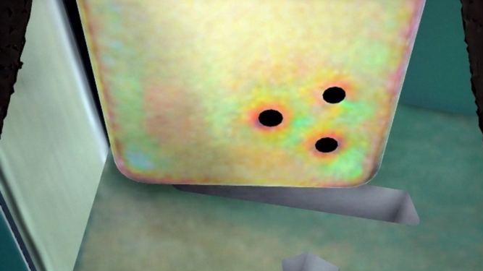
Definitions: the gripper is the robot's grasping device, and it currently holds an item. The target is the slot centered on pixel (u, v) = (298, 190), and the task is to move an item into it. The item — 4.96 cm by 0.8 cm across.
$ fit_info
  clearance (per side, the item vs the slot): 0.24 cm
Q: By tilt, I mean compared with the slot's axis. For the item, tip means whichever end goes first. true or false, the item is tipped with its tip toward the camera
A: false
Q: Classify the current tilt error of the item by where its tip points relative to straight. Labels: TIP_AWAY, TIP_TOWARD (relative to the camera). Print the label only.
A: TIP_AWAY
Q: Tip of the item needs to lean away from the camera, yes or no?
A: No
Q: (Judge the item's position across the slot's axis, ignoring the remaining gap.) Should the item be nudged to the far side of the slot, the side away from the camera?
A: Yes
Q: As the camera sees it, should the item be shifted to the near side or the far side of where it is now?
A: the far side
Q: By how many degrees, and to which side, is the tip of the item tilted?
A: 8° to the right
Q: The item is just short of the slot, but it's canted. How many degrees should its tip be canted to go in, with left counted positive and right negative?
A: +8°
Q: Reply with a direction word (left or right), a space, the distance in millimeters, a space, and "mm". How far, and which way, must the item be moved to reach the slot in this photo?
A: right 10.9 mm
